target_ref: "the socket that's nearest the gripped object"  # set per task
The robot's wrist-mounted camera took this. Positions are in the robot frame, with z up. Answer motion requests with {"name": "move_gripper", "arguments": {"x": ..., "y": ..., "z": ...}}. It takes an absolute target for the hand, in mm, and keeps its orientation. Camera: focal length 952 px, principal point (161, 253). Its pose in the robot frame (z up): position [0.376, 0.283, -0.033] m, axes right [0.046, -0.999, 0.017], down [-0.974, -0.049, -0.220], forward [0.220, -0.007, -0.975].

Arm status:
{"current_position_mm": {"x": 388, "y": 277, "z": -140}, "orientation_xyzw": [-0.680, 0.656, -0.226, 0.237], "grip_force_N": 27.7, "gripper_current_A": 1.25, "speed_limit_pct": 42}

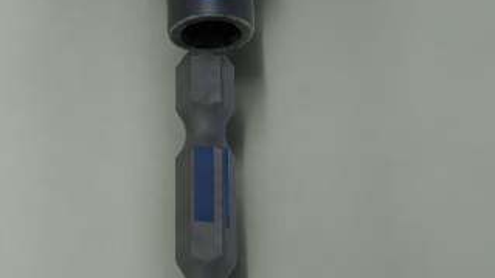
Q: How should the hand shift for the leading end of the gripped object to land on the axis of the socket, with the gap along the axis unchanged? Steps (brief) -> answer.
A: Now at {"x": 388, "y": 277, "z": -140}
Move by {"x": 0, "y": -1, "z": 3}
x: 388 + 0 = 388
y: 277 - 1 = 276
z: -140 + 3 = -137
So: {"name": "move_gripper", "arguments": {"x": 388, "y": 276, "z": -137}}
